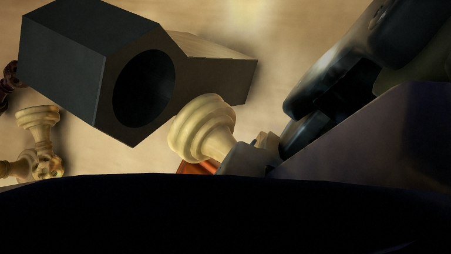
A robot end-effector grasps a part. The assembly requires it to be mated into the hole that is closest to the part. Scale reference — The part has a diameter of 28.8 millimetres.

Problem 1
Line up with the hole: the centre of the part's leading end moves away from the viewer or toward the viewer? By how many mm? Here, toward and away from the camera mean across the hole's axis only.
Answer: 18.8 mm toward
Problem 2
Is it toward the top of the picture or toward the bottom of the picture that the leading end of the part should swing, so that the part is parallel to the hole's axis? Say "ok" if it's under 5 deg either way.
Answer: down
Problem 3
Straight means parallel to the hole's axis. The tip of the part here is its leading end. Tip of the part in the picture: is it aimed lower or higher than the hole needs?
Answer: higher
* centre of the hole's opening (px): [146, 89]
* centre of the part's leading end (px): [196, 122]
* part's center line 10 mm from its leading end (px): [212, 137]
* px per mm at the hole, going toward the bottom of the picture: 2.6
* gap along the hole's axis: 14.7 mm
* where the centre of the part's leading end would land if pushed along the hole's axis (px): [169, 109]
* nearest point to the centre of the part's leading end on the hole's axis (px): [173, 104]
